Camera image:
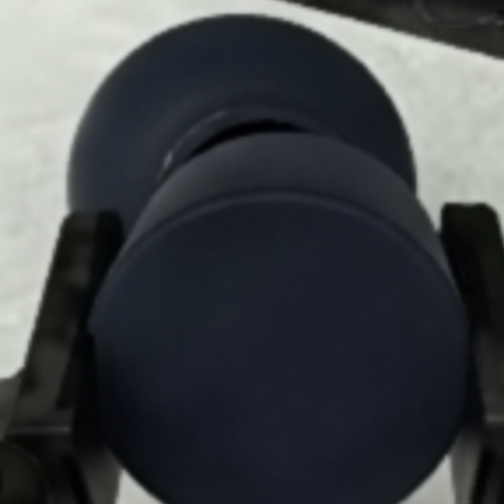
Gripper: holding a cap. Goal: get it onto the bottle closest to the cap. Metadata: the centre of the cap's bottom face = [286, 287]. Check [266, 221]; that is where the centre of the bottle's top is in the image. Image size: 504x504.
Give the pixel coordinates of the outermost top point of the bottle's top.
[265, 105]
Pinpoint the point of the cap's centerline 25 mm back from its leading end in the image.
[280, 367]
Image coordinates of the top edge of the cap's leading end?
[284, 129]
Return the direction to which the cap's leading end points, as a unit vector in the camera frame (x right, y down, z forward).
[-0.01, -0.38, 0.93]
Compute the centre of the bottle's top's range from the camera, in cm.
16.4 cm
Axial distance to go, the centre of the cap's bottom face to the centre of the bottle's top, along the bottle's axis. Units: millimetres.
Unclear from nearly end-on: probably 21 to 39 mm. A side view would help.
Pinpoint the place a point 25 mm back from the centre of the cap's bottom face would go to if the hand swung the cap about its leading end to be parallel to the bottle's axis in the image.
[312, 328]
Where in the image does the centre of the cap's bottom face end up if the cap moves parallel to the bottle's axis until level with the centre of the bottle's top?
[265, 252]
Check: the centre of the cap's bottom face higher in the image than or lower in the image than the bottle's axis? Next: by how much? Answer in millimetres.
Lower, 5.1 mm
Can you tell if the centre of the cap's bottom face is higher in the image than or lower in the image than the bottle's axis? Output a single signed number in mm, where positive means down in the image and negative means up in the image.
5.1
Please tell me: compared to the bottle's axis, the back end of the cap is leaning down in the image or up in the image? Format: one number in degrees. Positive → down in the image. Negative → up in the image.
10
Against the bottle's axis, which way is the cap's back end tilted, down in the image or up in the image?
Down
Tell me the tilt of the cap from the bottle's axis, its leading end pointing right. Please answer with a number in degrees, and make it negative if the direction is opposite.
8
